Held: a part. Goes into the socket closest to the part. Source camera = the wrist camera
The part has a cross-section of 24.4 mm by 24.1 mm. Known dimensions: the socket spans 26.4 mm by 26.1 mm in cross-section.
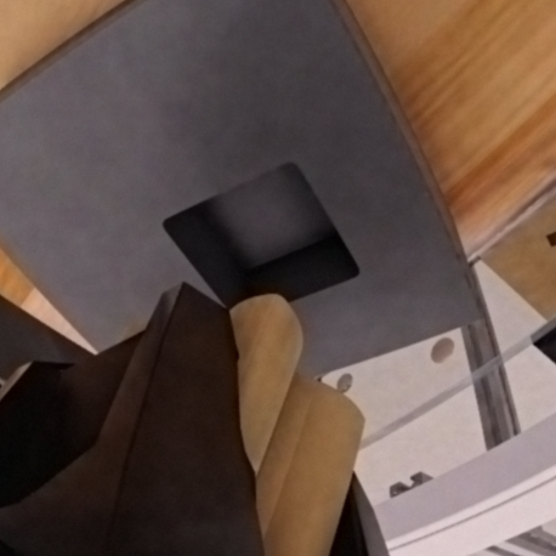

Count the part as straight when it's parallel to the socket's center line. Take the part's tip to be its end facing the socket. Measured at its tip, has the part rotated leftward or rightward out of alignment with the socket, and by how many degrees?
Rightward, 12°

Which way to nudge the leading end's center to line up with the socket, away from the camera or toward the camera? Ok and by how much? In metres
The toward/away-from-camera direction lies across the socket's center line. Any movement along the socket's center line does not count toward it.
0.004 m away

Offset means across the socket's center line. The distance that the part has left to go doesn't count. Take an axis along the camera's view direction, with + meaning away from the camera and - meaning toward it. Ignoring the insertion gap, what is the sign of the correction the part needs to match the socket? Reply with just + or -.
+

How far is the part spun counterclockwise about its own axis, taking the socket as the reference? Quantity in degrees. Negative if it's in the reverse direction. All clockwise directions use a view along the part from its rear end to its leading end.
1

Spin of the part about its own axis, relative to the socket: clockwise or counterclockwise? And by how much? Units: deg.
1 deg counterclockwise

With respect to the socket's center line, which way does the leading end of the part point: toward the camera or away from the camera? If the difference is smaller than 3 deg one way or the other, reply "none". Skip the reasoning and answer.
toward

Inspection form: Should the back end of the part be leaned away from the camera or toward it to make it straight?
The back end should be leaned 4° toward the camera.
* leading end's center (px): [245, 375]
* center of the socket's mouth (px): [262, 249]
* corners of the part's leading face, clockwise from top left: [123, 323], [280, 289], [370, 422], [220, 433]
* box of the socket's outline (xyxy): [158, 158, 363, 321]
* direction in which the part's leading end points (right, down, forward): [0.34, -0.56, 0.75]
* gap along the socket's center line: 0.032 m
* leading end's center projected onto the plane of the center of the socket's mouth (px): [265, 230]
